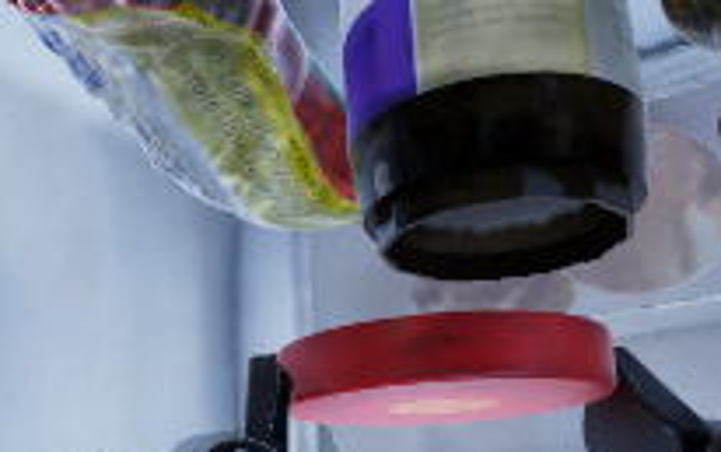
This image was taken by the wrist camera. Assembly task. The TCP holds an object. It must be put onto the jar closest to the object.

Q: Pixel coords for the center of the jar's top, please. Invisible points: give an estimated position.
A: (504, 245)
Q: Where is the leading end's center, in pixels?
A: (437, 350)
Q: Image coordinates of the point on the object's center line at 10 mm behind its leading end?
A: (442, 401)
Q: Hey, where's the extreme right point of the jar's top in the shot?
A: (637, 232)
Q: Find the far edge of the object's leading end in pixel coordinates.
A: (446, 376)
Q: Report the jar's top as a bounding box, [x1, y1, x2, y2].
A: [379, 197, 635, 282]
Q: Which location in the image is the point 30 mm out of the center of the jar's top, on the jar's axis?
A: (518, 375)
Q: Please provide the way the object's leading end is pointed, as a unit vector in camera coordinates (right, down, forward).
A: [-0.04, -0.96, 0.28]
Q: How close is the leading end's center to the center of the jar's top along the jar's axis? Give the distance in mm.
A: 28 mm
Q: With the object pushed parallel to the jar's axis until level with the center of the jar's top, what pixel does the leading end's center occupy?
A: (426, 216)
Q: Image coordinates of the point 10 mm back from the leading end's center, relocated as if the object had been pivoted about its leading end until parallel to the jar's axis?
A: (442, 401)
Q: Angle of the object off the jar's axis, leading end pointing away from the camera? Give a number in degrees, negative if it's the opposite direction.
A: -0.9
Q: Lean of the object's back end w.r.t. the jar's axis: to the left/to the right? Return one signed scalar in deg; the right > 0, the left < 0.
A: 0.4
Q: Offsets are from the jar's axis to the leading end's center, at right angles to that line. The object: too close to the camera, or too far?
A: Too close
